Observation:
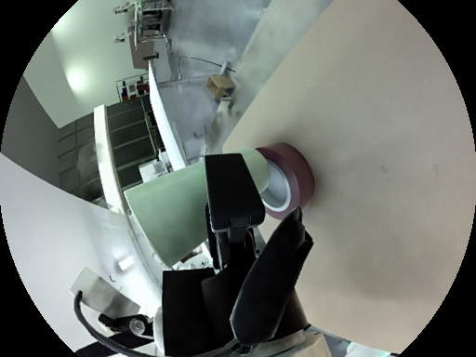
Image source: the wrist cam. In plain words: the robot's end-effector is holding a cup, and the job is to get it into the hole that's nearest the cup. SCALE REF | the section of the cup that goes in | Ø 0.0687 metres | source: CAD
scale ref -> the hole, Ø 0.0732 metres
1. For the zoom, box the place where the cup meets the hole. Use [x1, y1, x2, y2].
[90, 80, 360, 350]
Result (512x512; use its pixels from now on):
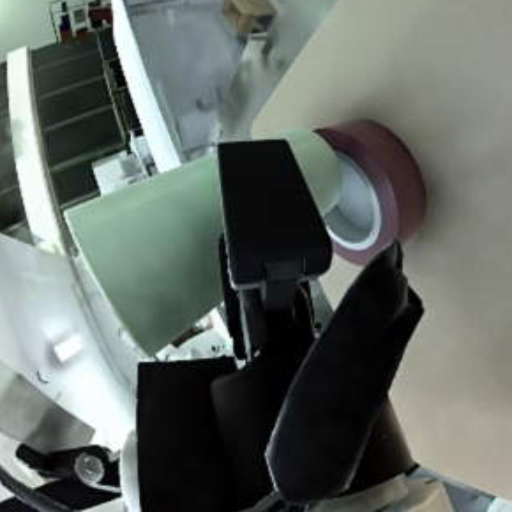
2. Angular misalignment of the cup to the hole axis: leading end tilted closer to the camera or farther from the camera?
Farther
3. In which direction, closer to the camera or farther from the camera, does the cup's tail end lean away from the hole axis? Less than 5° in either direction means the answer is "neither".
Closer
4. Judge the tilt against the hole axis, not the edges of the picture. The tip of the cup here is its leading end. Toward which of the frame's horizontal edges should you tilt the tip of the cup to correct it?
Toward the bottom edge
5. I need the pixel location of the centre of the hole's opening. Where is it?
[339, 201]
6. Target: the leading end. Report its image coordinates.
[308, 169]
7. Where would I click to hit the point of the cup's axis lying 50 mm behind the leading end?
[257, 198]
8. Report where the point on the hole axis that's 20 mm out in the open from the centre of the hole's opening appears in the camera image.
[319, 211]
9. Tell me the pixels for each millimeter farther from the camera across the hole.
0.7
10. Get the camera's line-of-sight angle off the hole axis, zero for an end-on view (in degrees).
55°
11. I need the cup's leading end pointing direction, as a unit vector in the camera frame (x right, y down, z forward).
[0.71, -0.41, 0.58]
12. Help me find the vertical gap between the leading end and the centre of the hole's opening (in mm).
17.4 mm
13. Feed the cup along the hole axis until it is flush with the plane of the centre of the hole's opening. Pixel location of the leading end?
[325, 162]
